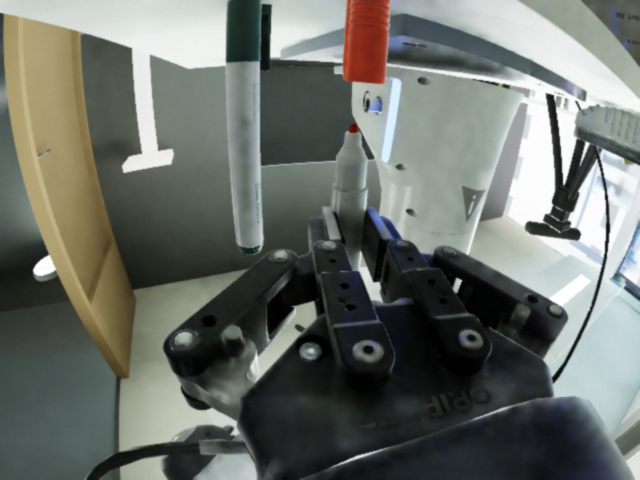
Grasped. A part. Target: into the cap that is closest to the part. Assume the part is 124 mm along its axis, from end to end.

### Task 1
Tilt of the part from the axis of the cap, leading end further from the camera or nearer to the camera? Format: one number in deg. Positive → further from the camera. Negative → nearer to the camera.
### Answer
-2

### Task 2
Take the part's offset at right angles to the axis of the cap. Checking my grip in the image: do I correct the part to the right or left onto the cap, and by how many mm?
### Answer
Right, 3.7 mm

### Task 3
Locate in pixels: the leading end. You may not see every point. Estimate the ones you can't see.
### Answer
[353, 123]

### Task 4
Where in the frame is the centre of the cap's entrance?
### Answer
[365, 82]

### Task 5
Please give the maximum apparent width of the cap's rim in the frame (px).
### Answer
35 px

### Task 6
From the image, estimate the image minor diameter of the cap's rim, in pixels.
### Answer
1 px

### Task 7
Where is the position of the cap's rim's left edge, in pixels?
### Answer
[347, 81]

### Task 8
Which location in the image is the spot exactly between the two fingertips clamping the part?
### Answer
[345, 224]

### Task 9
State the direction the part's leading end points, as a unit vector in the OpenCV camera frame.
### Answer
[0.02, -0.85, -0.53]

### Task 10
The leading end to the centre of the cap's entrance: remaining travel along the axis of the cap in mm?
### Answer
19.2 mm

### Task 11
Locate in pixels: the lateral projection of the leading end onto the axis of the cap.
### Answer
[362, 125]

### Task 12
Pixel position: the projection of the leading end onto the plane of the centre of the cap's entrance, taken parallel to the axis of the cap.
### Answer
[356, 81]
